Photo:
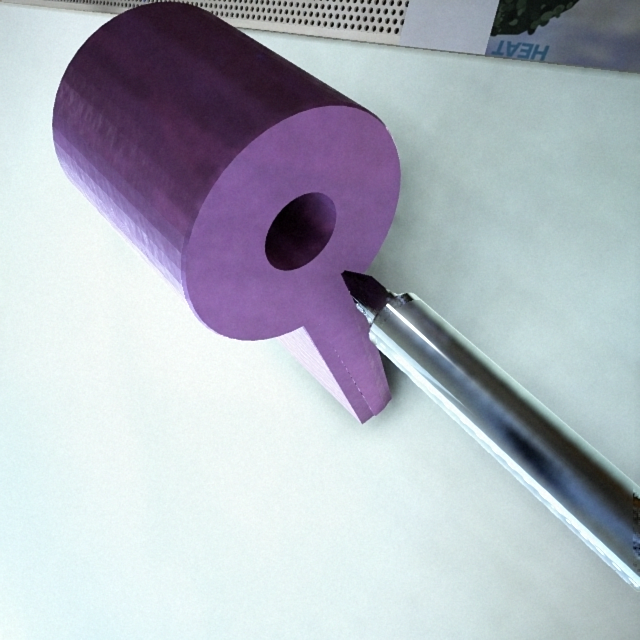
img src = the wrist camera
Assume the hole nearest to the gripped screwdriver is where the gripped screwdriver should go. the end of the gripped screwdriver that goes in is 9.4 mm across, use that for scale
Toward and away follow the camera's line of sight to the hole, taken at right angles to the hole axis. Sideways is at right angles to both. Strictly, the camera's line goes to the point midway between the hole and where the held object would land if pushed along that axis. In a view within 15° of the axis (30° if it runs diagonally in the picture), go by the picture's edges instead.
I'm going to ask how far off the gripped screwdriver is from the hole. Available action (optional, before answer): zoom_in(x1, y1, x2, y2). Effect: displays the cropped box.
zoom_in(200, 130, 520, 450)
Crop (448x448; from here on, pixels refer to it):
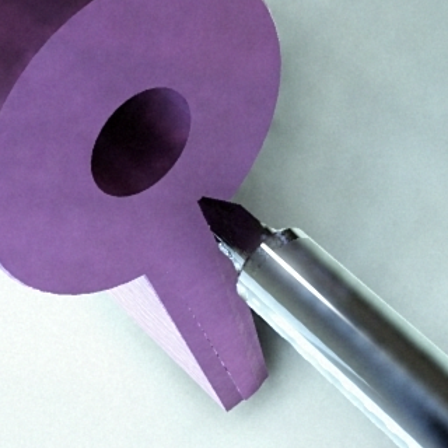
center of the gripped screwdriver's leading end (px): (200,200)
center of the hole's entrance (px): (142,143)
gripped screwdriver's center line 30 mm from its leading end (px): (400,379)
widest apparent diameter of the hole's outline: 124 px
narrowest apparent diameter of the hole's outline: 80 px
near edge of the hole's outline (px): (109,116)
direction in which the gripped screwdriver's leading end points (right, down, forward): [-0.62, -0.60, 0.50]
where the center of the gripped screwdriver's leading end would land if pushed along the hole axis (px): (167,173)
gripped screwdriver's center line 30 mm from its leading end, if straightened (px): (400,366)
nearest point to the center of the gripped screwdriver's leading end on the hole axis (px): (176,171)

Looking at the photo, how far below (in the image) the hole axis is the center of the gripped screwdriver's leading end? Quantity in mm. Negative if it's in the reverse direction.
0.7

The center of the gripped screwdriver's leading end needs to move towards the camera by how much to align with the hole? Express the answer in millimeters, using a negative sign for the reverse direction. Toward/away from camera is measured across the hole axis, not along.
6.7

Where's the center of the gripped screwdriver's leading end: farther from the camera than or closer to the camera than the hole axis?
farther

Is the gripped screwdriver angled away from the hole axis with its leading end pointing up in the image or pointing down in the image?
up
